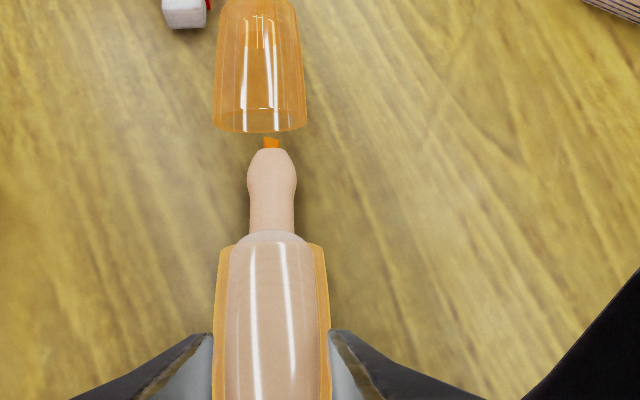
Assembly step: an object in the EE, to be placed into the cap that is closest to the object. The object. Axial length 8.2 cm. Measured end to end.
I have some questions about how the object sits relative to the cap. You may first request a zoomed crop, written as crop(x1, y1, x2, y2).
crop(100, 60, 350, 310)
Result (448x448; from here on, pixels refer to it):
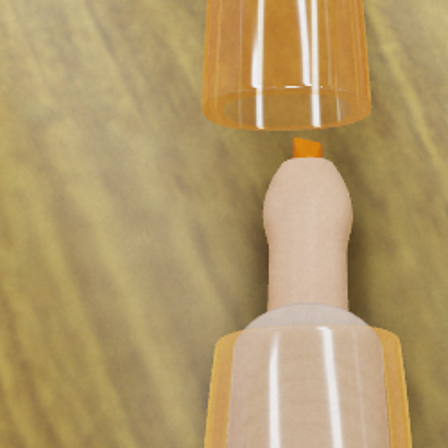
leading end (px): (307, 138)
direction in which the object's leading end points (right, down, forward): [-0.04, -0.90, 0.44]
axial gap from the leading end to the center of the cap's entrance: 2.8 mm
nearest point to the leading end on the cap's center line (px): (286, 127)
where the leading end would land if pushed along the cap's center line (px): (306, 121)
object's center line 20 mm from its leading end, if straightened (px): (310, 265)

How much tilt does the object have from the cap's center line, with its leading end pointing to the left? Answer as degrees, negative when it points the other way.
-1

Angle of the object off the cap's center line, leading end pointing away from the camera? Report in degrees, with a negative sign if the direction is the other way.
10

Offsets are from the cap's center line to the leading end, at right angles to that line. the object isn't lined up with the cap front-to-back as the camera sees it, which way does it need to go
forward, toward the camera

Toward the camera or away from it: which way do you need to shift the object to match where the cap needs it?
Toward

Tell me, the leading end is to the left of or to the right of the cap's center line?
right

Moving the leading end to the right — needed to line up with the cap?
no
